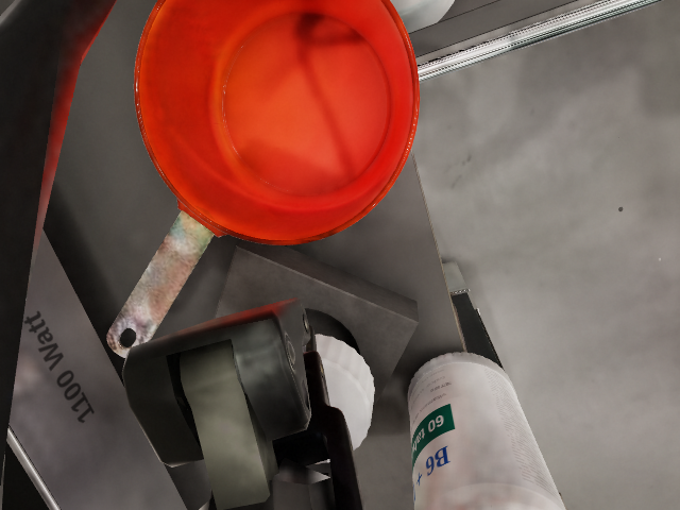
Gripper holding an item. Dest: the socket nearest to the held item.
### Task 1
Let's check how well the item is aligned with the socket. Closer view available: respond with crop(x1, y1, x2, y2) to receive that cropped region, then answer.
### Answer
crop(200, 230, 480, 510)
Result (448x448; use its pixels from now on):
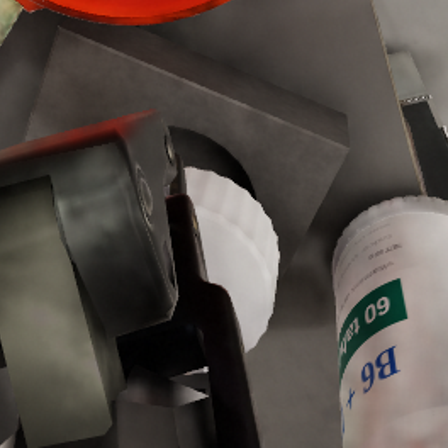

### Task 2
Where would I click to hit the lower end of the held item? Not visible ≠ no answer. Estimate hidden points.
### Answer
(187, 250)

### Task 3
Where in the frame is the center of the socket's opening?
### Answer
(168, 206)

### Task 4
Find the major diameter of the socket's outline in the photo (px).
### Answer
178

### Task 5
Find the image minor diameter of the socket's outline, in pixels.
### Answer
151

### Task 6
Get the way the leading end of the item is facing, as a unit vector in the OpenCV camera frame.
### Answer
[0.12, -0.26, 0.96]

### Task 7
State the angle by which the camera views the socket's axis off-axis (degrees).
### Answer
35

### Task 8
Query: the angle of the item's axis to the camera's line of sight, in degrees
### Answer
34

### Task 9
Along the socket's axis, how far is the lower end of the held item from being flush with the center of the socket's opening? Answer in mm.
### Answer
12 mm

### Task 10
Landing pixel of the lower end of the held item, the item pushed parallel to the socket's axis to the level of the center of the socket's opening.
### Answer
(194, 225)

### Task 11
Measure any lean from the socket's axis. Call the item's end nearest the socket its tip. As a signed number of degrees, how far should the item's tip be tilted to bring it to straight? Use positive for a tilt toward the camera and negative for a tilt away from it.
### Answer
+3°

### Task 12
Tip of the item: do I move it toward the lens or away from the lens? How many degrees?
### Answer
Toward the lens, 3°

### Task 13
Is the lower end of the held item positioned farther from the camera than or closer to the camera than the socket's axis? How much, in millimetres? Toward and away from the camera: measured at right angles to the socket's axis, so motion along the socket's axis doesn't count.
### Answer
3 mm farther

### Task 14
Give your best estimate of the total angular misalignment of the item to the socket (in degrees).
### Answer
3
